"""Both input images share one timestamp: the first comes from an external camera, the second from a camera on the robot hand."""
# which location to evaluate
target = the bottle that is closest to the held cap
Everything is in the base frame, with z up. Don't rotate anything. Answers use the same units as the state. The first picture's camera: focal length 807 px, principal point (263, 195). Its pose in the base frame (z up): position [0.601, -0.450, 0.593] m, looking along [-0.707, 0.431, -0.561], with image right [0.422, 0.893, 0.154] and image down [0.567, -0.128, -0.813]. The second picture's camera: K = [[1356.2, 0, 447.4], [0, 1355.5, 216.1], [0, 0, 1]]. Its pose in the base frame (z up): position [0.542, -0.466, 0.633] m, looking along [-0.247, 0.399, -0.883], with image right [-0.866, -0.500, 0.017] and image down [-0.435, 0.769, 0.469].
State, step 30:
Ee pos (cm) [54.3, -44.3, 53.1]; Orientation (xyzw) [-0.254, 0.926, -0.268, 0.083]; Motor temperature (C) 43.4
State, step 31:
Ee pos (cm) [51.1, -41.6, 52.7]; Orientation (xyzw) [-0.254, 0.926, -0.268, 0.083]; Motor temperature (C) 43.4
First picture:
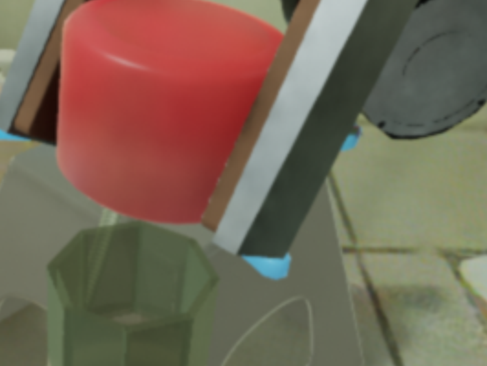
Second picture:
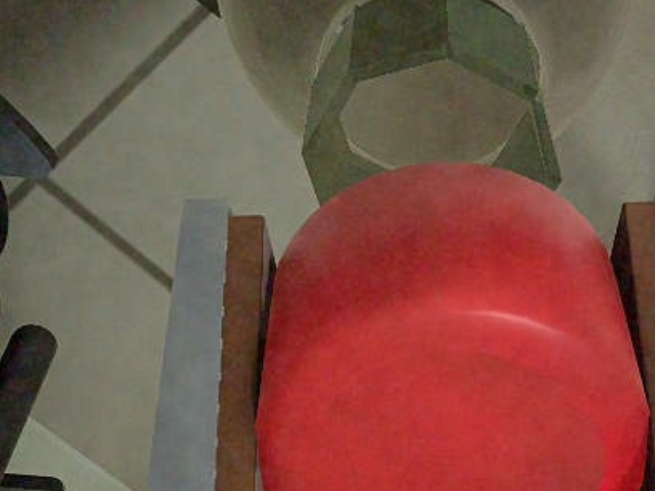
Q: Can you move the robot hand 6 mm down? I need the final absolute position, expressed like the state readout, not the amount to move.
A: [51.1, -41.6, 52.1]
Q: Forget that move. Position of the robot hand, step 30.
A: [54.3, -44.3, 53.1]
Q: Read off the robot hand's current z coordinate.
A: 52.7 cm
